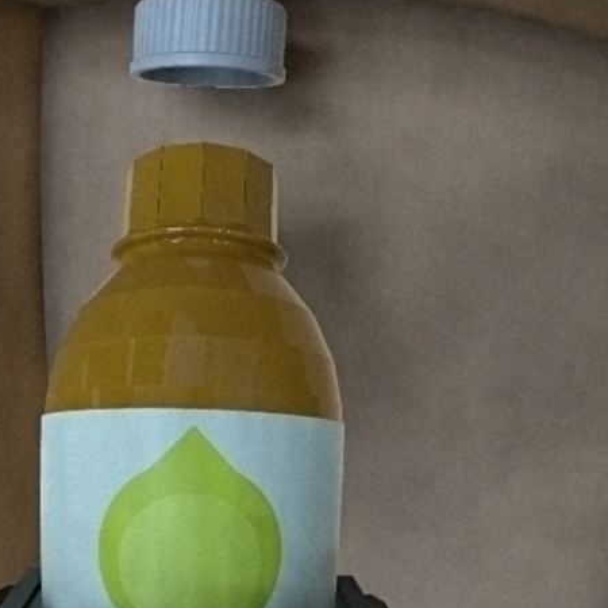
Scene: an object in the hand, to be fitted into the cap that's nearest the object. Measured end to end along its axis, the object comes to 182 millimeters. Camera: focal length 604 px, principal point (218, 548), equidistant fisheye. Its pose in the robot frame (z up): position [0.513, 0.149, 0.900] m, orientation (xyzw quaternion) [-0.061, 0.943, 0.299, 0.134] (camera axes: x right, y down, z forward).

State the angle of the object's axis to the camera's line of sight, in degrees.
64
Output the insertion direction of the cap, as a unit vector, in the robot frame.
[-0.02, -1.00, 0.00]
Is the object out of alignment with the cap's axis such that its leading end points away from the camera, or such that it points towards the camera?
away
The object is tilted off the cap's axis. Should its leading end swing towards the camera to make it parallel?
yes
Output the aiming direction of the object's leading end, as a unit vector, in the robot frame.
[0.13, -0.89, -0.43]
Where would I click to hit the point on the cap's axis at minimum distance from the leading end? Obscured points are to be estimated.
(202, 175)
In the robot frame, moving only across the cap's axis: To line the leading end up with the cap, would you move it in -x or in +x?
+x
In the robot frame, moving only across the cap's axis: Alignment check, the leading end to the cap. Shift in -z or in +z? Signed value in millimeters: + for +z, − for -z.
-23.1
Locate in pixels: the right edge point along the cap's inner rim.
(276, 81)
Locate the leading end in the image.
(202, 176)
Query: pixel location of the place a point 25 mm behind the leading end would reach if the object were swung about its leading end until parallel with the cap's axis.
(198, 275)
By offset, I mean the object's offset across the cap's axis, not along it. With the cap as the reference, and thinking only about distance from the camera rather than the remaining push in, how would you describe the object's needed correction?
Further from the camera
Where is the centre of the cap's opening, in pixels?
(207, 77)
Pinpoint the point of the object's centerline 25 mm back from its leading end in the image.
(198, 272)
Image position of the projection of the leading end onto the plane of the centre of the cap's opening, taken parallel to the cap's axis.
(208, 62)
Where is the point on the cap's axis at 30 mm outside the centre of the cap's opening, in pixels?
(201, 179)
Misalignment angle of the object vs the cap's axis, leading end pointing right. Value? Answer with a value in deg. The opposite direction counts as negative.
0
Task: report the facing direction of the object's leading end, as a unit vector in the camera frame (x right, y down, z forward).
[0.03, -0.99, -0.15]
